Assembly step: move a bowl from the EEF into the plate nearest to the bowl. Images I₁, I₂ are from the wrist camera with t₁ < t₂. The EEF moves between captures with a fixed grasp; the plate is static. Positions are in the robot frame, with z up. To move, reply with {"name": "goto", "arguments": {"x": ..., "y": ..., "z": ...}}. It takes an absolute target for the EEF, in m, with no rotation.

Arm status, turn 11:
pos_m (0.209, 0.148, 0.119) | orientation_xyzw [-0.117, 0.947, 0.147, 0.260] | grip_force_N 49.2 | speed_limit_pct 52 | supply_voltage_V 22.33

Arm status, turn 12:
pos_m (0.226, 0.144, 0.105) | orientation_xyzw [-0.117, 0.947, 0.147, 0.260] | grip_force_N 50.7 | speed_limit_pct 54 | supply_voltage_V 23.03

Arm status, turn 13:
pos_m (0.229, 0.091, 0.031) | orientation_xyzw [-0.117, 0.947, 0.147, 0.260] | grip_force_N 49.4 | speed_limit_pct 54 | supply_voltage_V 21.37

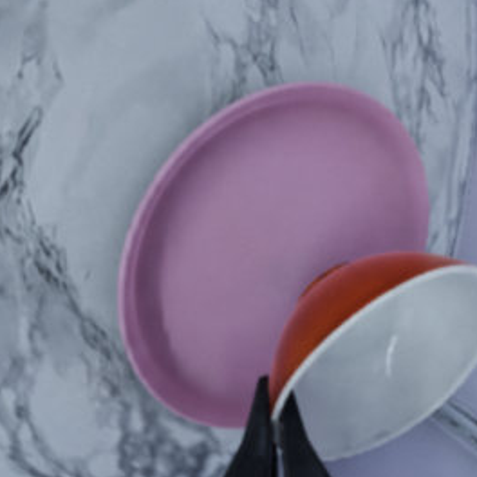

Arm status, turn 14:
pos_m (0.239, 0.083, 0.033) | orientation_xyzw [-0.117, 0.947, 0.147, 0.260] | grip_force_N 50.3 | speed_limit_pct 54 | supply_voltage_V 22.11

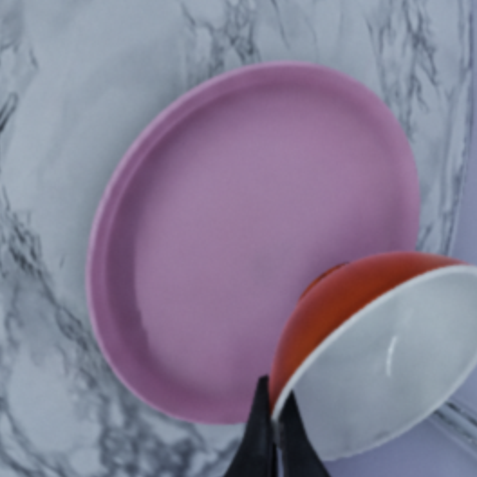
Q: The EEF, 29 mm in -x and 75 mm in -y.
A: {"name": "goto", "arguments": {"x": 0.210, "y": 0.008, "z": 0.033}}

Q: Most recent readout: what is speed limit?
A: 54%
